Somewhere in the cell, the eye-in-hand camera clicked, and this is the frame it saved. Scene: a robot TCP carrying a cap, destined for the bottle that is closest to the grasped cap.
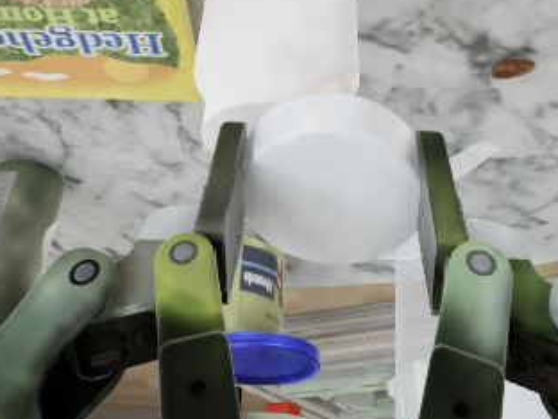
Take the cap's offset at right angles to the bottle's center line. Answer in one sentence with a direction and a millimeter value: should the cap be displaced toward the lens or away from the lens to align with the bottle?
It should be displaced 8.6 mm away from the lens.
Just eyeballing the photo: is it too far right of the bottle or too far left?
It's too far right.
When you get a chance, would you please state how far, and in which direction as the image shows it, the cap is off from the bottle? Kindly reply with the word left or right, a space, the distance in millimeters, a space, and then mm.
right 16.6 mm
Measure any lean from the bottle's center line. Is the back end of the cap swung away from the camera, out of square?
No
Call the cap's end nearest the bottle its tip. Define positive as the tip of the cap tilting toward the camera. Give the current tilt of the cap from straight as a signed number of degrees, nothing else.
-17
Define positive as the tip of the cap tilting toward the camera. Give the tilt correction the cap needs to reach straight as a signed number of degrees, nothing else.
17
